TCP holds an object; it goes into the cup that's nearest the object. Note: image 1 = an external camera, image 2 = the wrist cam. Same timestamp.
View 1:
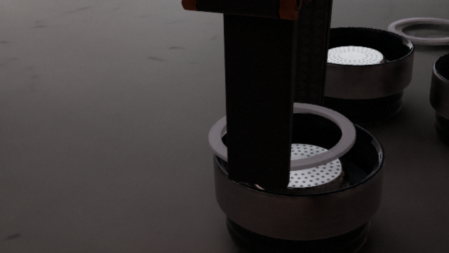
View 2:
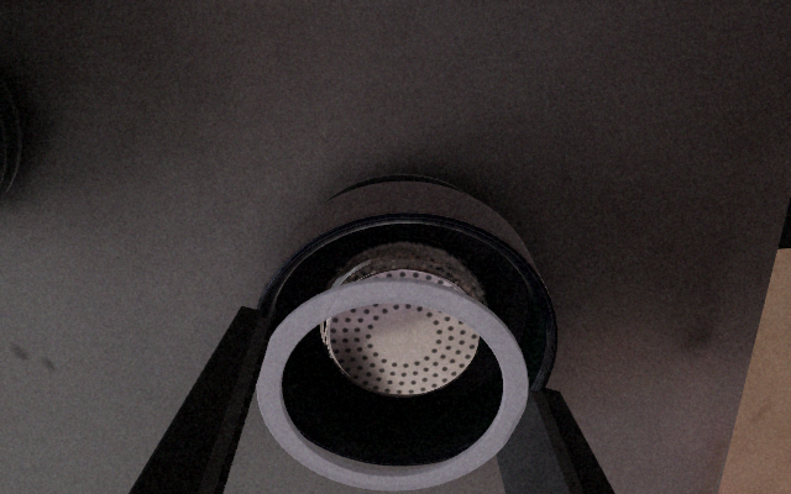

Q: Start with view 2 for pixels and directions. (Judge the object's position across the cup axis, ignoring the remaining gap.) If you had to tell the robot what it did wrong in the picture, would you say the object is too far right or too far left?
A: I'd say it's too far left.
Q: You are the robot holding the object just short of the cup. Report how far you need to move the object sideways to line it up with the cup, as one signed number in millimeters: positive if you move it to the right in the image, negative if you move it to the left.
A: +3 mm
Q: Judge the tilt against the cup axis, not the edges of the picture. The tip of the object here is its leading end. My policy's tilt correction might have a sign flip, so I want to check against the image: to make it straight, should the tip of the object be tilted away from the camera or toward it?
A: The tip should be tilted away from the camera.
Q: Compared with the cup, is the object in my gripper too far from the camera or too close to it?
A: It's too far from the camera.
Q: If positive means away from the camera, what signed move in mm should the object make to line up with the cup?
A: -6 mm
